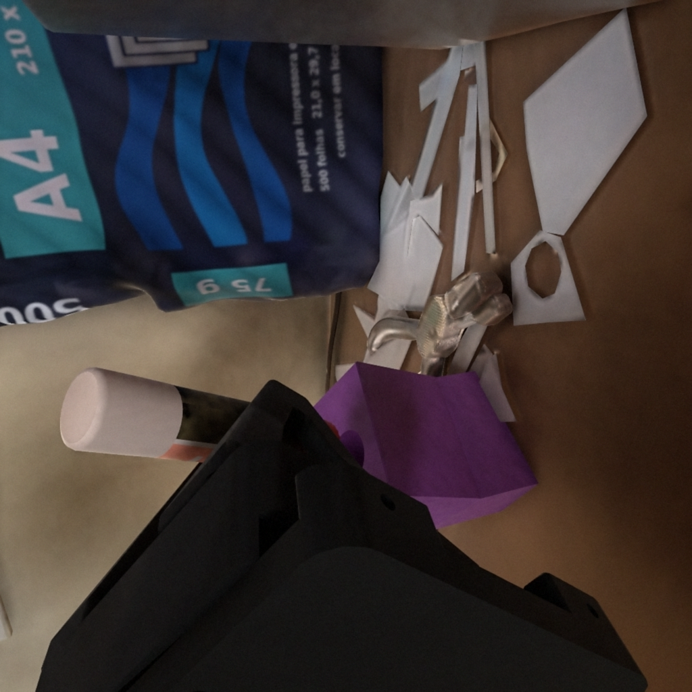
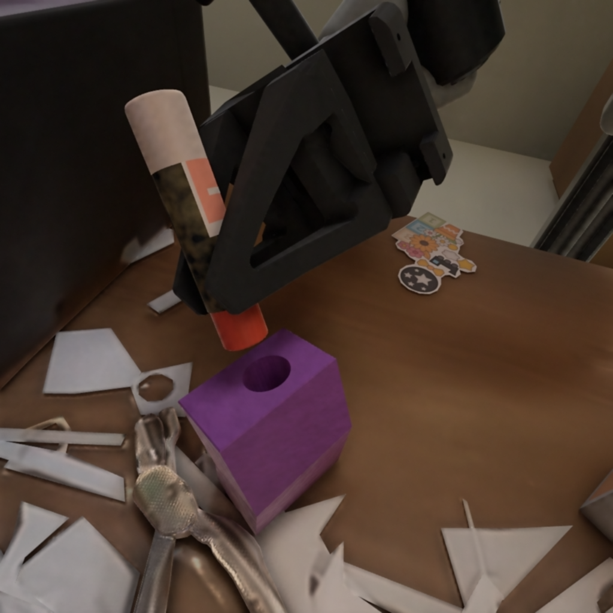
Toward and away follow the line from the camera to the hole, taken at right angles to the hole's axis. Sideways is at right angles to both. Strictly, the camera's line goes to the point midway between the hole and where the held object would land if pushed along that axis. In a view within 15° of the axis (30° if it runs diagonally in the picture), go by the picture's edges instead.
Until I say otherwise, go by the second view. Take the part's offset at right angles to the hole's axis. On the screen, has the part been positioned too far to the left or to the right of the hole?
It has been positioned too far to the left.

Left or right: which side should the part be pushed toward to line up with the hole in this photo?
right

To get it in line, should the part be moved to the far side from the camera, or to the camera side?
To the camera side, 4.6 mm.

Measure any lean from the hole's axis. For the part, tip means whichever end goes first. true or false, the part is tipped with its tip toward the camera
true

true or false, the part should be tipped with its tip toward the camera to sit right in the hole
false

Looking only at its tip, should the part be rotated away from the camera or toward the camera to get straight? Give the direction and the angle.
Away from the camera, 18°
